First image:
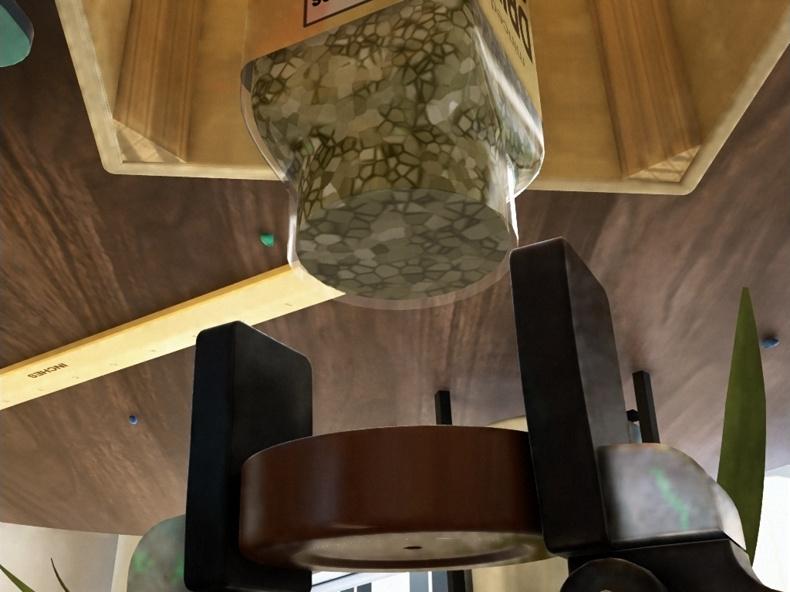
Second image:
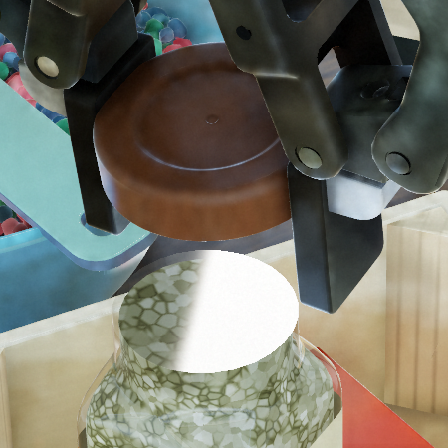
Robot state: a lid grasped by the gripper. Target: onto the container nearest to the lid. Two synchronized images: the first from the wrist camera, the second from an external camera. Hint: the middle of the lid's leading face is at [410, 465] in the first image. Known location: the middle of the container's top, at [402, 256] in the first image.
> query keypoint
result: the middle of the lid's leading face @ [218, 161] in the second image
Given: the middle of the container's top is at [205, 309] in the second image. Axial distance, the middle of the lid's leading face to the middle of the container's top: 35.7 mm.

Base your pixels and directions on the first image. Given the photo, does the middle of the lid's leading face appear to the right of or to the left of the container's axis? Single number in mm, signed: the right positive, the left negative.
0.2
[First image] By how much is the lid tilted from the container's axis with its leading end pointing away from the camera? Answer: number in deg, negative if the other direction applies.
-6
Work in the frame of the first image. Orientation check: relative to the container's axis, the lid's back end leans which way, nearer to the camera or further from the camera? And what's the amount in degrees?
Further, 6 degrees
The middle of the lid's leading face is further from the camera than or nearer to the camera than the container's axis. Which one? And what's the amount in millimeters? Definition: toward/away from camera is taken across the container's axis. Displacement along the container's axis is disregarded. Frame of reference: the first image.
Nearer, 4.0 mm
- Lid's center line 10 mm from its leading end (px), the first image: [412, 541]
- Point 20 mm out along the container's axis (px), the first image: [406, 372]
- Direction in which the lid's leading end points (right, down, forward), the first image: [-0.02, -0.92, 0.39]
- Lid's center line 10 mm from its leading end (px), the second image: [212, 122]
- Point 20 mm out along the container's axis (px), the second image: [202, 231]
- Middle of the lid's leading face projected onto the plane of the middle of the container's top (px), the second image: [222, 302]
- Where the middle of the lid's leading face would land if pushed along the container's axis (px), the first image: [403, 242]
